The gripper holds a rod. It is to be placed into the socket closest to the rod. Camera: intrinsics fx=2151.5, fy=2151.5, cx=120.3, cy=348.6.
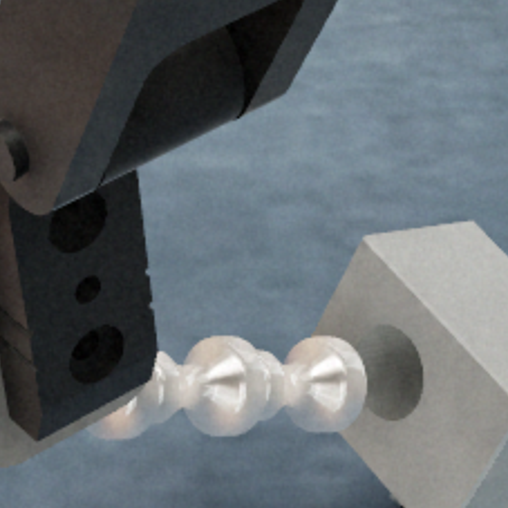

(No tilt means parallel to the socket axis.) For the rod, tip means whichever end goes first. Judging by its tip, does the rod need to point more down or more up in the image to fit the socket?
up

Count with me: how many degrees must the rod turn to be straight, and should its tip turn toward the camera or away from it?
2 degrees, toward the camera.

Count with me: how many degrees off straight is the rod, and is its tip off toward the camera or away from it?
2 degrees, away from the camera.

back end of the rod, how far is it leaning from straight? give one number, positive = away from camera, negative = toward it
-2°

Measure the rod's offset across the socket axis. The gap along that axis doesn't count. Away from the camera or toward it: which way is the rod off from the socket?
toward
